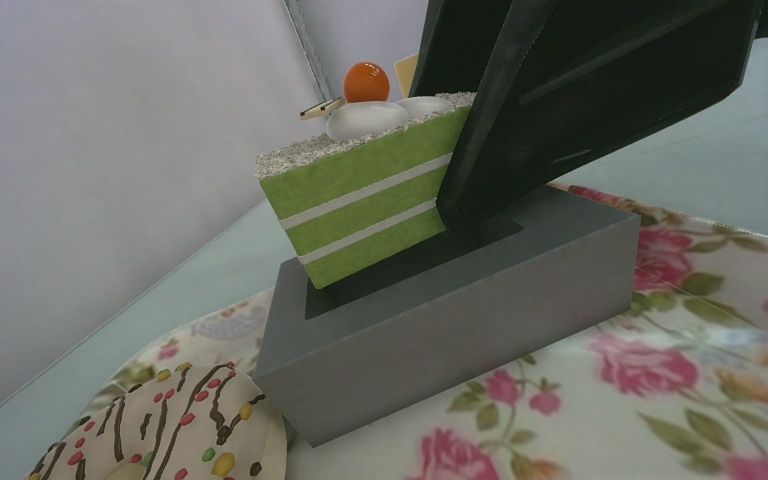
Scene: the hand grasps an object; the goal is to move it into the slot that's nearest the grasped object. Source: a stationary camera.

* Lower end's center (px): (398, 225)
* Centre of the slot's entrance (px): (402, 248)
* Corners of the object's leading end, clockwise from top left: (301, 246), (452, 181), (506, 202), (317, 291)
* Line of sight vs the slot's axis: 60°
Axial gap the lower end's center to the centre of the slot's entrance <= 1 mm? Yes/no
No
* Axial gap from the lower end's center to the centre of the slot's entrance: 6.0 mm
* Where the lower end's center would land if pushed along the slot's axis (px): (403, 240)
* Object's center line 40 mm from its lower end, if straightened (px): (353, 95)
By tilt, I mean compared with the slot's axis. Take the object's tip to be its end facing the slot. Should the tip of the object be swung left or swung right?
It should be swung right.
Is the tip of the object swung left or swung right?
It's swung left.
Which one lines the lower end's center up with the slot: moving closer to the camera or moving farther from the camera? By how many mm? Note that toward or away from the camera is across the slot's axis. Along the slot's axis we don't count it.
Closer, 5.1 mm
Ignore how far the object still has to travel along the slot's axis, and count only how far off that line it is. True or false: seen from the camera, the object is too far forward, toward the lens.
False
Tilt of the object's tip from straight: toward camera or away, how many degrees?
Away, 4°
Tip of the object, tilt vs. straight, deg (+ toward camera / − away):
-4°
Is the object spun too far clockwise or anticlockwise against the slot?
anticlockwise
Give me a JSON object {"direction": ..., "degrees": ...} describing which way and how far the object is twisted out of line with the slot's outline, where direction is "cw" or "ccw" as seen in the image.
{"direction": "ccw", "degrees": 10}
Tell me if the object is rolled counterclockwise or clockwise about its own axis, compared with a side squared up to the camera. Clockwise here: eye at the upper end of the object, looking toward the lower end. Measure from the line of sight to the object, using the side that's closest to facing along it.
Counterclockwise
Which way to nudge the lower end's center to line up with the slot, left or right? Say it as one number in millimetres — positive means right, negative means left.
-1.3
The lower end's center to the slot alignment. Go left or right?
Left
